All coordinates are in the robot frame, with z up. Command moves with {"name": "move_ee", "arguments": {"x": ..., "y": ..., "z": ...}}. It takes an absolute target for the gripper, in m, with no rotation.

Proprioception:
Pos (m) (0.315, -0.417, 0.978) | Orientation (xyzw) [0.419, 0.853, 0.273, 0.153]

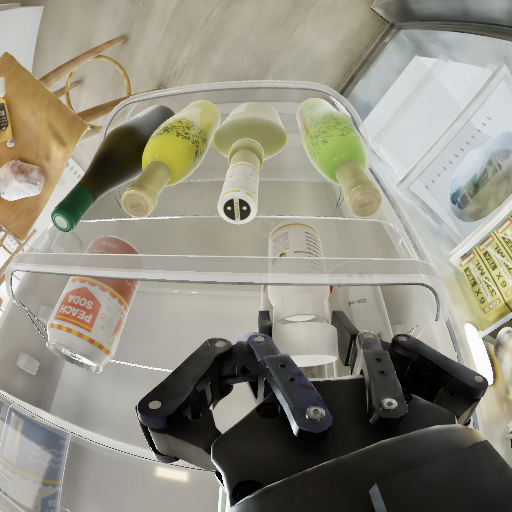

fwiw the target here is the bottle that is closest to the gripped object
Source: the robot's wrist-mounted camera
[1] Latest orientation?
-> [0.419, 0.853, 0.273, 0.153]
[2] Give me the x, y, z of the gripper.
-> (0.315, -0.417, 0.978)
